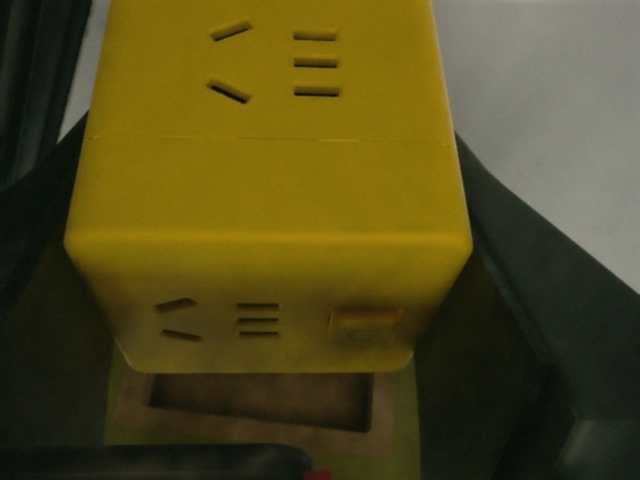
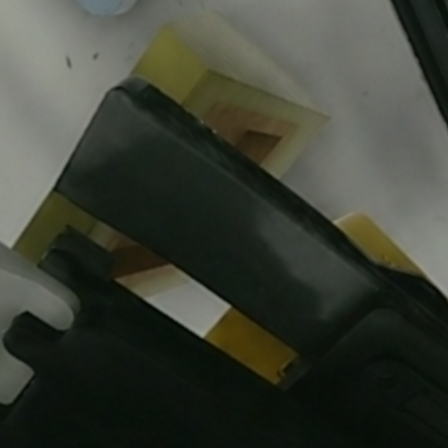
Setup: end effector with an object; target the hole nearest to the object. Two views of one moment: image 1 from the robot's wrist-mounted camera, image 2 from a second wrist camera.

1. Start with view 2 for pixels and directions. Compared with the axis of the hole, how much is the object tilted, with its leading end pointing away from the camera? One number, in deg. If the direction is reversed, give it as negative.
0
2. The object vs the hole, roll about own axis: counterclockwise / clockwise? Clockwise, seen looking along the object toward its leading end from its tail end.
Counterclockwise
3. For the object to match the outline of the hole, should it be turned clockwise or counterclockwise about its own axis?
Clockwise
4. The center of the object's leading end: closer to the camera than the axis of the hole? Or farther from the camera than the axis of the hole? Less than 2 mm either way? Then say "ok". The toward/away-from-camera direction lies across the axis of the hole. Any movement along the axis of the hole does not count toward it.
ok
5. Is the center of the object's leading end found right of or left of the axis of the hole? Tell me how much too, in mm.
0 mm
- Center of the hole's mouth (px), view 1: x=270, y=315
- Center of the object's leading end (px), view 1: x=271, y=258
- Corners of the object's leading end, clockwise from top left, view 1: x=164, y=159, x=377, y=163, x=397, y=374, x=139, y=375
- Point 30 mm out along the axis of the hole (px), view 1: x=271, y=267
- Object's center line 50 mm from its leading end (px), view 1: x=274, y=122
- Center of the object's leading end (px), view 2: x=267, y=285
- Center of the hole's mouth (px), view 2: x=191, y=206
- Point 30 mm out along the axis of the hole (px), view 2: x=255, y=272
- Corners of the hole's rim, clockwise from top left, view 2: x=211, y=121, x=283, y=136, x=178, y=262, x=83, y=287
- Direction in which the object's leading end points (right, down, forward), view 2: [-0.69, -0.72, 0.08]
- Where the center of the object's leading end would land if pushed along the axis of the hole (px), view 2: x=191, y=206
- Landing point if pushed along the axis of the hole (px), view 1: x=270, y=316
